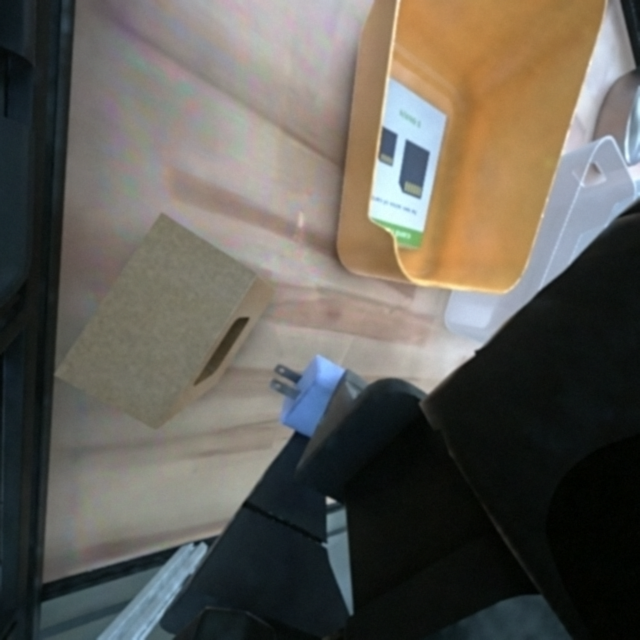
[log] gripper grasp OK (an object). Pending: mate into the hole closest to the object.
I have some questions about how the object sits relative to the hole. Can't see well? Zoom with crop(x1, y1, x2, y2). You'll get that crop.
crop(150, 210, 360, 420)
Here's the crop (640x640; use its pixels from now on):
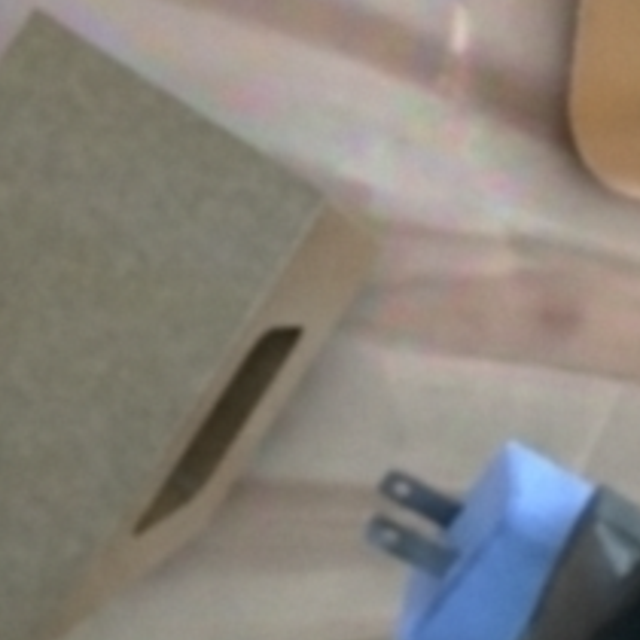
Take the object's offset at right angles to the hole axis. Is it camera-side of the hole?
Yes.
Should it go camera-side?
No.
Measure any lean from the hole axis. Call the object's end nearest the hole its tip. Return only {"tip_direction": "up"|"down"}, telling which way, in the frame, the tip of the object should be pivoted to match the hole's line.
{"tip_direction": "up"}
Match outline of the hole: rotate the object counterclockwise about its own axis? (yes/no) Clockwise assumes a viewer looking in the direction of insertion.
No
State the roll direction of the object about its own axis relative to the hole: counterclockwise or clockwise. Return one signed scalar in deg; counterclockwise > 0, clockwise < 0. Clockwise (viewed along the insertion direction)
17
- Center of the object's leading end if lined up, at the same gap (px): x=370, y=508
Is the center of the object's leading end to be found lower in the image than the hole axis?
No
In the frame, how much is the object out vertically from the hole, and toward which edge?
2 mm, toward the top edge
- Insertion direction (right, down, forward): [-0.84, -0.54, -0.08]
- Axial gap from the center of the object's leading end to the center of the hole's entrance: 29 mm
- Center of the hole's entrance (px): x=227, y=422
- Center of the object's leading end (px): x=376, y=499
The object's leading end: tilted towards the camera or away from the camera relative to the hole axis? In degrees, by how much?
Towards, 8°
